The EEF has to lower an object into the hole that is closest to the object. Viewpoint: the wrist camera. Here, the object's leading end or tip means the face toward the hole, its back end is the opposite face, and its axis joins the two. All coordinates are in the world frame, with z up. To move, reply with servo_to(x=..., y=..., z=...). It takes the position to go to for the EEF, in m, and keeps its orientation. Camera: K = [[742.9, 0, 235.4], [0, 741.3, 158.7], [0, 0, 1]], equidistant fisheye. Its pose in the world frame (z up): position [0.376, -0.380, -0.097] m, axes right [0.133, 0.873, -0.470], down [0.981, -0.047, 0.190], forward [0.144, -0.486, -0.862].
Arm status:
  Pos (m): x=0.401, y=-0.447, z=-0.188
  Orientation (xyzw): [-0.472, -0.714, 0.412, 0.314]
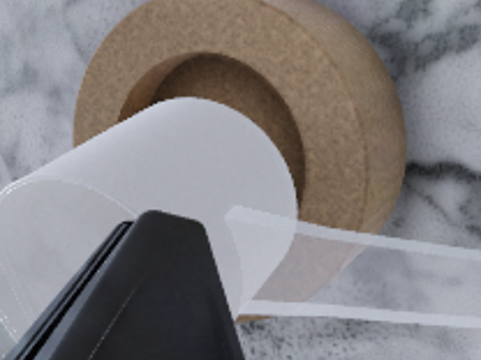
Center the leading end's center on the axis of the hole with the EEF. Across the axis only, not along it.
servo_to(x=0.395, y=-0.450, z=-0.188)
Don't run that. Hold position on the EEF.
servo_to(x=0.401, y=-0.447, z=-0.188)
